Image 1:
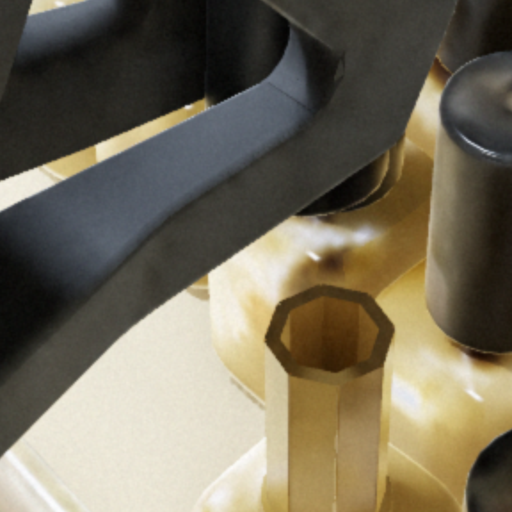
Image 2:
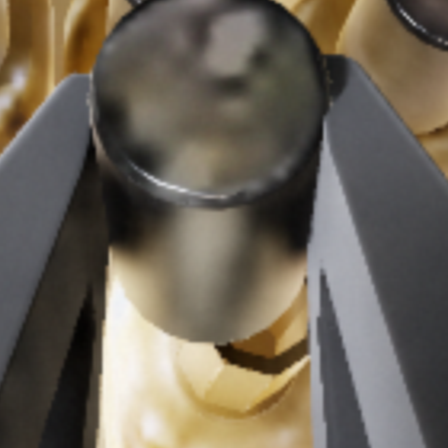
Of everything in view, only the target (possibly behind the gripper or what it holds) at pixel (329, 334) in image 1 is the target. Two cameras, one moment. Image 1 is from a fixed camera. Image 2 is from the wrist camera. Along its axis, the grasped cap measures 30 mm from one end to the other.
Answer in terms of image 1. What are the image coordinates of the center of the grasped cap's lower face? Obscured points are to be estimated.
(296, 164)

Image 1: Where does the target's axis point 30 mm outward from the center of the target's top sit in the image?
(334, 93)

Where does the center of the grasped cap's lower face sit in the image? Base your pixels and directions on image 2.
(210, 245)

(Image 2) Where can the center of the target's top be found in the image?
(263, 304)

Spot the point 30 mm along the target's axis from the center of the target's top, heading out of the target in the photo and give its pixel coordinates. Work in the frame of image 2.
(312, 228)

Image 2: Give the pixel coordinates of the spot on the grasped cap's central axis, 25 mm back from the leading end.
(209, 113)

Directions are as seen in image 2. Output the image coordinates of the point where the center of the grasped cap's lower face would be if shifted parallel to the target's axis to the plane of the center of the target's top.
(194, 284)

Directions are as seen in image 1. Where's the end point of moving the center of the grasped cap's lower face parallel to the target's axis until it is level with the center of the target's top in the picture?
(296, 287)

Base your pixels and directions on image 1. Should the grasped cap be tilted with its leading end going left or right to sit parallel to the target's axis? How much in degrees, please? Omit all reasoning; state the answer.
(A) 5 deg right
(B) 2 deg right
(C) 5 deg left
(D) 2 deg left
B

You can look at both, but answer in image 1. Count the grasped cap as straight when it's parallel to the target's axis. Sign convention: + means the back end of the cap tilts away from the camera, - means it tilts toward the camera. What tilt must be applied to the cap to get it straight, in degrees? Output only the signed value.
-9

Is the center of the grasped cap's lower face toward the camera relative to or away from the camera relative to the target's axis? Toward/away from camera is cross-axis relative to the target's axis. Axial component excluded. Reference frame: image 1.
Away
